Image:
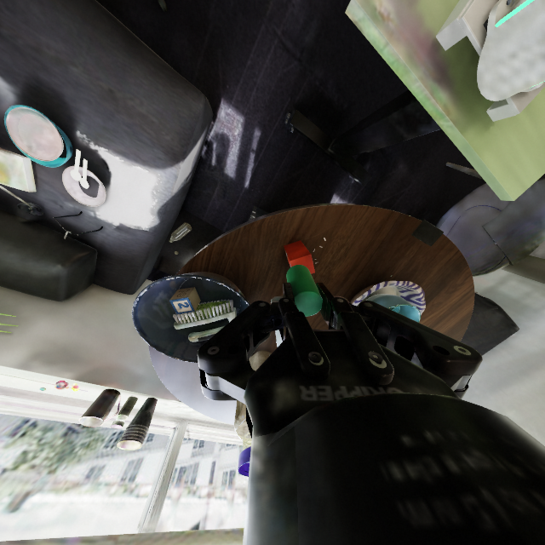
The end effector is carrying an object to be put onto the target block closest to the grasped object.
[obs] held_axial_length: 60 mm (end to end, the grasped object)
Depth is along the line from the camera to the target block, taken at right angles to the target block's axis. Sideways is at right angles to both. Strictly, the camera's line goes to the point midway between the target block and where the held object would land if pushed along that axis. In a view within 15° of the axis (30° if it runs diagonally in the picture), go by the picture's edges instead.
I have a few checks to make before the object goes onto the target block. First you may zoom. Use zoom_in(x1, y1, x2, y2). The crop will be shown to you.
zoom_in(240, 250, 340, 350)
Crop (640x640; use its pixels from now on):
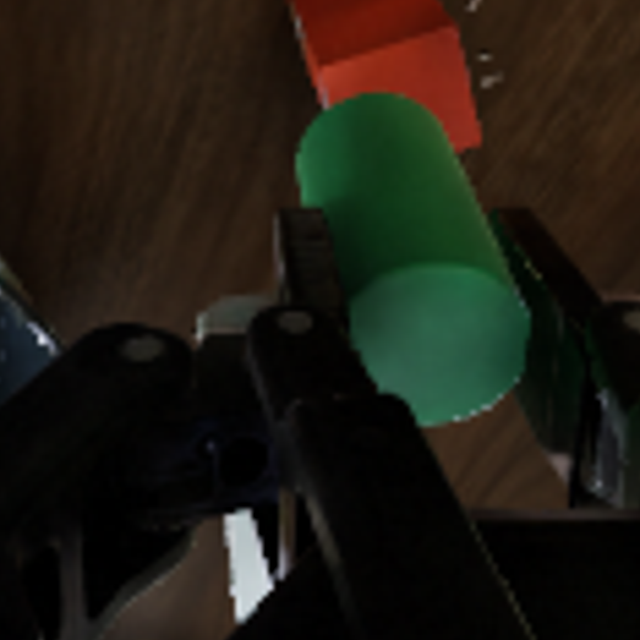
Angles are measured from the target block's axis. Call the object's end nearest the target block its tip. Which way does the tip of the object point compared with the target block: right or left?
Right
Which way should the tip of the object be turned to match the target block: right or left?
Left
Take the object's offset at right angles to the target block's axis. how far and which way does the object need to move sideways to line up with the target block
9.7 mm right
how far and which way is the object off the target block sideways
9.7 mm left
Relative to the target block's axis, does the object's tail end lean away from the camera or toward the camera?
Toward
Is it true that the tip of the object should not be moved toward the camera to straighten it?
No
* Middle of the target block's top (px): (402, 107)
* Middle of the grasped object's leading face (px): (372, 158)
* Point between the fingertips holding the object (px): (398, 258)
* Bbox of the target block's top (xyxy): [317, 23, 483, 185]
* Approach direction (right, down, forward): [-0.07, -0.47, 0.88]
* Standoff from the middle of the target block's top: 17.2 mm
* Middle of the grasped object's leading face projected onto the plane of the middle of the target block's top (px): (354, 118)
